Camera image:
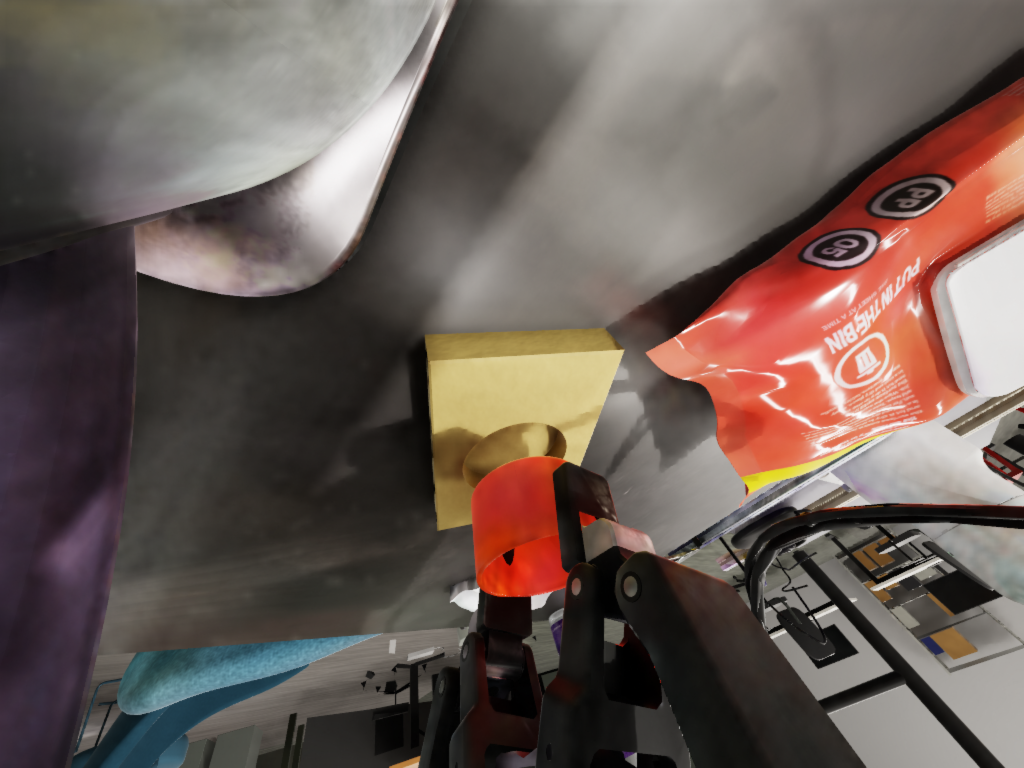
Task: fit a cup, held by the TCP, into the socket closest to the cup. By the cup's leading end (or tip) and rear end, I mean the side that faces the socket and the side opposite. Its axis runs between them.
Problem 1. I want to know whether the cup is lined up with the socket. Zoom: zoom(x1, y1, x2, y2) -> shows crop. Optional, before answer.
zoom(410, 390, 640, 620)
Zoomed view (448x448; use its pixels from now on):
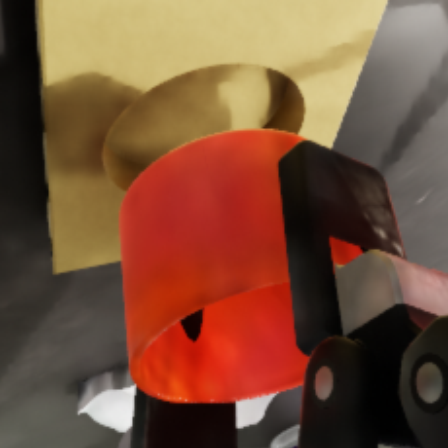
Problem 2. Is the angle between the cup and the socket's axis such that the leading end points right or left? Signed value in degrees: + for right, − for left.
+4
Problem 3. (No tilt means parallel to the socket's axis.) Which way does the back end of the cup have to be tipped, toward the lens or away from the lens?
Away from the lens
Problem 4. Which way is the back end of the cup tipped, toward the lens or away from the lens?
Toward the lens
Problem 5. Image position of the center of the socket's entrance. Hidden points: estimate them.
(207, 138)
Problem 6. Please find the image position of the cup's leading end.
(227, 193)
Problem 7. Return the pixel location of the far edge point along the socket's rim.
(225, 190)
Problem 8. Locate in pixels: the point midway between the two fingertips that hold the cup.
(254, 220)
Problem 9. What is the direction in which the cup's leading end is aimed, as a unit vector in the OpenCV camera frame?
[-0.19, -0.62, 0.76]
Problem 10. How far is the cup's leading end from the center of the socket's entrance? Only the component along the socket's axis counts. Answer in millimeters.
16.2 mm
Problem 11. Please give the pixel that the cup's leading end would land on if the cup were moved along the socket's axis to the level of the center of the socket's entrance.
(208, 138)
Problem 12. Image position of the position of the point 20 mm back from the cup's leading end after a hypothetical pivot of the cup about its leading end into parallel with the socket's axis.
(255, 275)
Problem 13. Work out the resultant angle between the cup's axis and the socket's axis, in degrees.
5
